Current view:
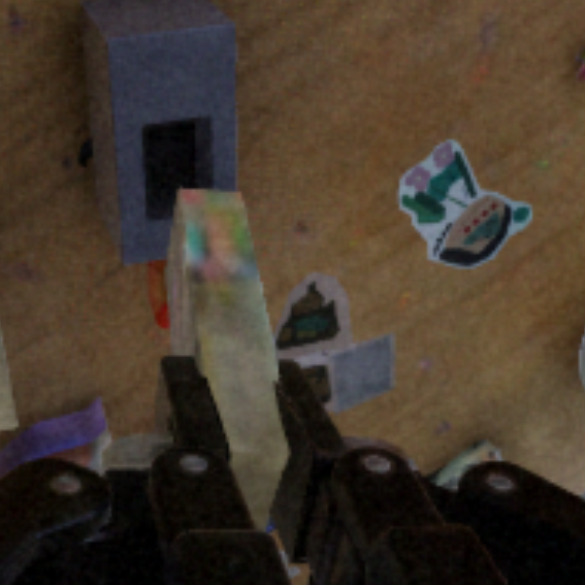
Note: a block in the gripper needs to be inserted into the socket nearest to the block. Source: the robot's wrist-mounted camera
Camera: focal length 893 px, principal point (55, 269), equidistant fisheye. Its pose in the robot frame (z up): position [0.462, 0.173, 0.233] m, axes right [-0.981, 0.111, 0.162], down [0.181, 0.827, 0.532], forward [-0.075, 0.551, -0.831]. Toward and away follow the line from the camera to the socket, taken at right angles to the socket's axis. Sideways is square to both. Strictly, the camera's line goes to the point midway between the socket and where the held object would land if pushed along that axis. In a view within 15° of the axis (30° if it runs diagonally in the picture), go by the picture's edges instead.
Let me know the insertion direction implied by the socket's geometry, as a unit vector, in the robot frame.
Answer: [0.00, 0.00, -1.00]

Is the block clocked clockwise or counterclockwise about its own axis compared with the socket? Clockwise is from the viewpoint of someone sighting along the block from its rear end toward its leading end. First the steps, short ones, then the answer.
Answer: Across its leading end, its midline runs from (170, 230) to (233, 234)
Matched to the socket, that would run from (170, 234) to (233, 230)
So it's rolled about 8° clockwise
So: clockwise

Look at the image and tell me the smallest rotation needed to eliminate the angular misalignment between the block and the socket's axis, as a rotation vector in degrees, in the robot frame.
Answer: [6, -12, 0]

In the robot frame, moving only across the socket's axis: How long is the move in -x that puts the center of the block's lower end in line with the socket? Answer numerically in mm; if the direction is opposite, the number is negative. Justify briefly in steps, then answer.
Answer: Move right ≈ 3.2 mm, along [-0.90, -0.43, 0.00]
Move away from the camera ≈ 0.7 mm, along [-0.43, 0.90, 0.00]
x: 3.2 × -0.9 + 0.7 × -0.43 = -3.2 mm
So: 3.2

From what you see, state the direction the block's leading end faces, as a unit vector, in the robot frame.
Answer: [-0.20, -0.10, -0.97]

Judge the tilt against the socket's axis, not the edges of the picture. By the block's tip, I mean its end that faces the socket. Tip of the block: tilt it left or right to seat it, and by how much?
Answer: Left by 13°

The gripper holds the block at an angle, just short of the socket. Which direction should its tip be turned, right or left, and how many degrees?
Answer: Left, 13 degrees

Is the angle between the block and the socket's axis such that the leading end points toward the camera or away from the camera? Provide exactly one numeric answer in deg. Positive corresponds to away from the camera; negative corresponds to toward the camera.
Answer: 0

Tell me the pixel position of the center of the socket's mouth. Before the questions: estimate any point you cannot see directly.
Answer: (178, 169)

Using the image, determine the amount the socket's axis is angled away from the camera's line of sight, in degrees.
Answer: 31°

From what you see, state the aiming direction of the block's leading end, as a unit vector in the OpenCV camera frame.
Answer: [0.03, -0.64, 0.77]

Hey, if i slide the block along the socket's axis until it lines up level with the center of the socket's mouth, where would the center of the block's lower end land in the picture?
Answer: (167, 174)
